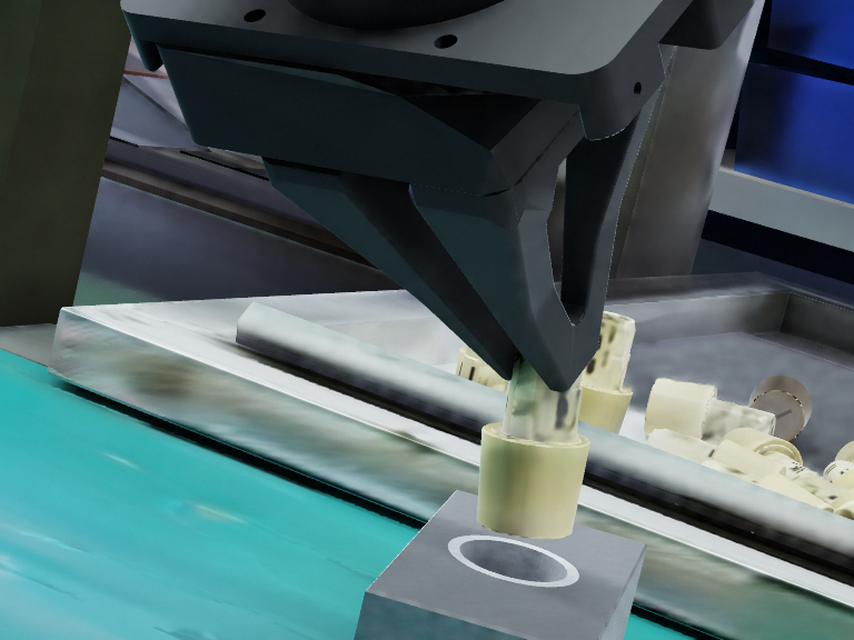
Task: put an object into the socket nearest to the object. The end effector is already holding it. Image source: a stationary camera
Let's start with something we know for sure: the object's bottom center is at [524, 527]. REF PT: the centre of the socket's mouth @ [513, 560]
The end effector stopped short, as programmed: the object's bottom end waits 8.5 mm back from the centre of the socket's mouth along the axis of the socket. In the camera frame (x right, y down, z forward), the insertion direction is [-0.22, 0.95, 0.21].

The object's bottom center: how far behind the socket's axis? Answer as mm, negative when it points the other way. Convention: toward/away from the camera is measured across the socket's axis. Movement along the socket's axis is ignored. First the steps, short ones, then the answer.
Bottom at [524, 527], socket at [513, 560]
Gap along the axis ≈ 8.5 mm
Pushed straight in, it lands at [514, 565]
Its miss has a component of 4.7 px toward the viewer
Scale that way ≈ 1.45 px/mm
Offset = 4.7 / 1.45 = 3.2 mm
Answer: -3.2
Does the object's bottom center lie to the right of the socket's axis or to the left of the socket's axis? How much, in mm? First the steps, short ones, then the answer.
Bottom at [524, 527], socket at [513, 560]
Gap along the axis ≈ 8.5 mm
Pushed straight in, it lands at [514, 565]
Its miss has a component of 2.2 px to the right
Scale that way ≈ 4.86 px/mm
Offset = 2.2 / 4.86 = 0.5 mm
Answer: 0.5 mm right
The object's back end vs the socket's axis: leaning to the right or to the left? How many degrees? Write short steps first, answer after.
Bottom at [524, 527]
20 mm back along its center line: [536, 431]
If it were straight, that would be at [546, 435]
The difference has a component of 10.8 px to the left
At about 4.93 px/mm, that's 10.8 / 4.93 = 2.2 mm
Its back end leans asin(2.2 / 20) = 6° that way, so its bottom points to the right
Answer: 6° left
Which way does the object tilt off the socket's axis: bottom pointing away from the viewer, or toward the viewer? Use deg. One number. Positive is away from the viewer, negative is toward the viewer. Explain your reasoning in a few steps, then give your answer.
If it were straight, the object would be seen about 74° from end-on
It's seen about 77° from end-on
Its back end leans 77 - 74 = 3° away from the viewer, so its bottom points toward the viewer
Answer: -3
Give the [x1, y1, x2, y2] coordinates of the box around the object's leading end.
[476, 514, 571, 539]
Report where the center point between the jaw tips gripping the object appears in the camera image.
[550, 366]
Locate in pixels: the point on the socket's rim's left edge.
[458, 546]
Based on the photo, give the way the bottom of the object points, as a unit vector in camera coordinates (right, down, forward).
[-0.12, 0.98, 0.14]
